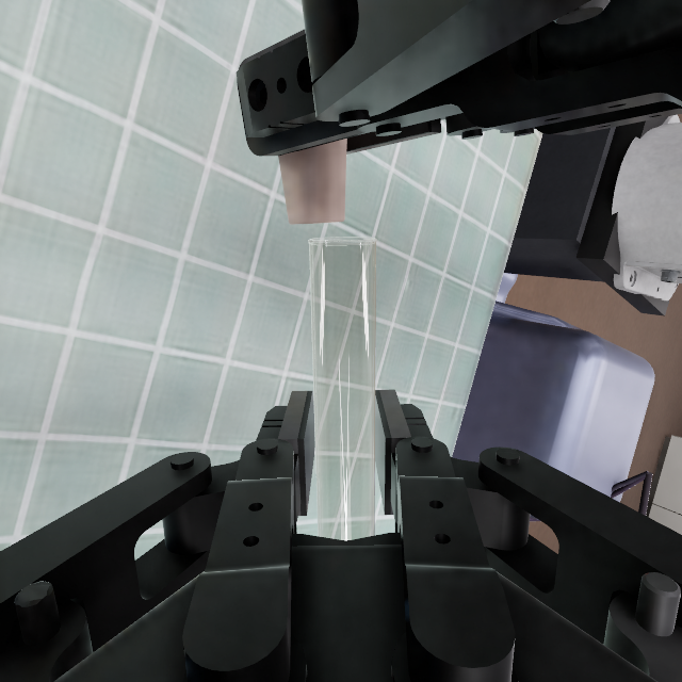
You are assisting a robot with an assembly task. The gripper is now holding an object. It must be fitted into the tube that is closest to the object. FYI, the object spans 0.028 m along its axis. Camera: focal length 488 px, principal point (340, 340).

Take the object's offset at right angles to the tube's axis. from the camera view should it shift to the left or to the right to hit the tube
to the right
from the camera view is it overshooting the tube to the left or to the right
to the left
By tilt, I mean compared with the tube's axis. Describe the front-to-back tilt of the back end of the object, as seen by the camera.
Leaning away from the camera
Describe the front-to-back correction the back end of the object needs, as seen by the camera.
Leaning toward the camera
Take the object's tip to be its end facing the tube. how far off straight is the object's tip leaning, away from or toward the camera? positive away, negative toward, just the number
-2°
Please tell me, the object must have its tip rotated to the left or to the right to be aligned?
To the left.
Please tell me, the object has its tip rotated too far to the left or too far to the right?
Too far to the right.
